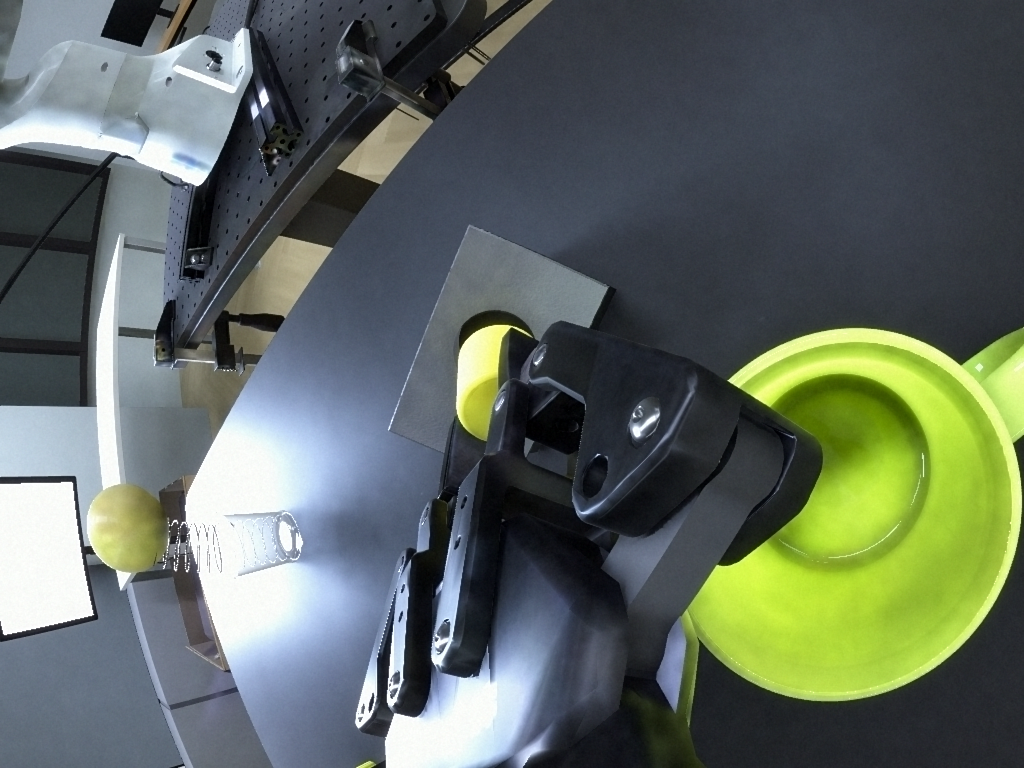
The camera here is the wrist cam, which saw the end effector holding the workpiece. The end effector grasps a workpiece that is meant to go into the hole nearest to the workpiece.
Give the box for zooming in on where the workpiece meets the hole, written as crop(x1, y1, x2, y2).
crop(440, 250, 610, 420)
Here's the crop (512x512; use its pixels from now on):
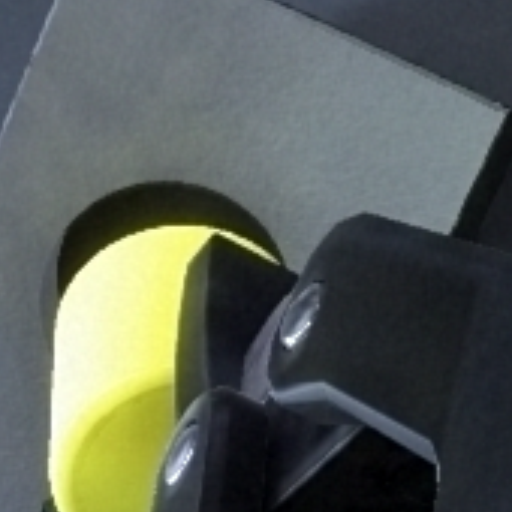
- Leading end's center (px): [181, 336]
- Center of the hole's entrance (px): [165, 306]
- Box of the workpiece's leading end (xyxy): [55, 225, 306, 437]
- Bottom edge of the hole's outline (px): [167, 428]
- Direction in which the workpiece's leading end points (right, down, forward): [-0.06, -0.57, 0.82]
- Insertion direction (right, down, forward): [0.02, -0.29, 0.96]
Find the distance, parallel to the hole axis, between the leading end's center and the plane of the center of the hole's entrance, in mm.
Hard to tell when looking along the axis: roughly 5 to 25 mm. A look from the side would help.
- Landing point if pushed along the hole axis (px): [184, 321]
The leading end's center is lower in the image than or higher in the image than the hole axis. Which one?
Lower
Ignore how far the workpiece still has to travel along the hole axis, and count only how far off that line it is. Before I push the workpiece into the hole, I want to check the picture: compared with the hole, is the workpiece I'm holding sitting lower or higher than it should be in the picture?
lower
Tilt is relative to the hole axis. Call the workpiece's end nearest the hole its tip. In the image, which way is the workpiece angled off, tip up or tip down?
Tip up
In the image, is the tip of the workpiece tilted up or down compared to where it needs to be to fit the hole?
up
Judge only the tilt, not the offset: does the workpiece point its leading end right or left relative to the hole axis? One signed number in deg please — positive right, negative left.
-4
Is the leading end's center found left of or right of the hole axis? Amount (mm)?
2.3 mm right
